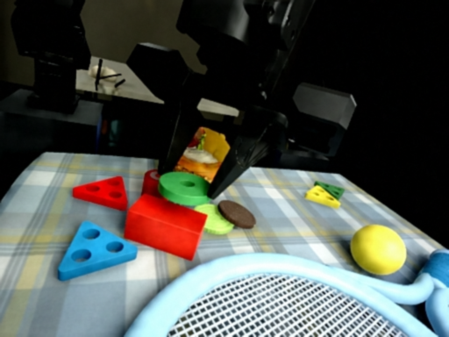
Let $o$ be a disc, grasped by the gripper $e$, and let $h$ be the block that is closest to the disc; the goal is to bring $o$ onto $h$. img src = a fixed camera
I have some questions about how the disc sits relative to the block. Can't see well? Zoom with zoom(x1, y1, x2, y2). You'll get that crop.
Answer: zoom(80, 110, 260, 290)
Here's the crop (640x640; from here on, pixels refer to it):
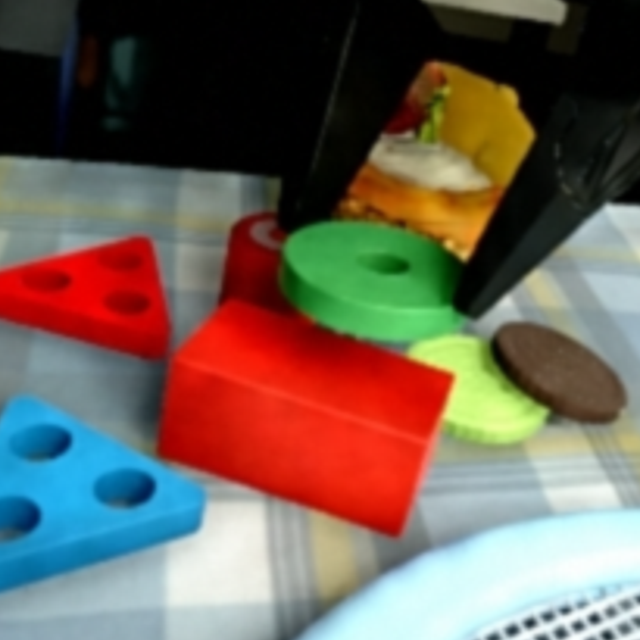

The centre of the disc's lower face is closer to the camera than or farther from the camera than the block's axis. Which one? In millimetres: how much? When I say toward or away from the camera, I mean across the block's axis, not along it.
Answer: 5 mm farther

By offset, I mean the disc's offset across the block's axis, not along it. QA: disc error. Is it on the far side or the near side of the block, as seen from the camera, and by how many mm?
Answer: Far side, 5 mm

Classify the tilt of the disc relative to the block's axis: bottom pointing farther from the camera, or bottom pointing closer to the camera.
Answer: closer

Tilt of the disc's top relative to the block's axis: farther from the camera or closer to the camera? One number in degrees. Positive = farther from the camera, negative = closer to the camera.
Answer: 4

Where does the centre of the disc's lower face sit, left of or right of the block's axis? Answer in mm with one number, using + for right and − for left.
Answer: 8

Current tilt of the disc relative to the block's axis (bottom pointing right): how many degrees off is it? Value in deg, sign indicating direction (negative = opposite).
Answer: 1

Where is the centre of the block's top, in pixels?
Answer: (321, 363)

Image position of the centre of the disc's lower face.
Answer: (375, 292)

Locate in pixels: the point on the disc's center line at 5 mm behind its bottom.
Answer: (380, 273)

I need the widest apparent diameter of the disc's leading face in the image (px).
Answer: 196

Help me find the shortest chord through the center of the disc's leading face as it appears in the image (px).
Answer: 86

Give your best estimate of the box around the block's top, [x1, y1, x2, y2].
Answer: [167, 294, 459, 443]

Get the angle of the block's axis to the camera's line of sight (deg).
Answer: 55

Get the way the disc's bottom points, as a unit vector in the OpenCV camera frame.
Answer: [-0.25, 0.91, 0.33]

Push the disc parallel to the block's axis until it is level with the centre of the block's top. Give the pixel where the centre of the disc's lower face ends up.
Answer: (359, 358)
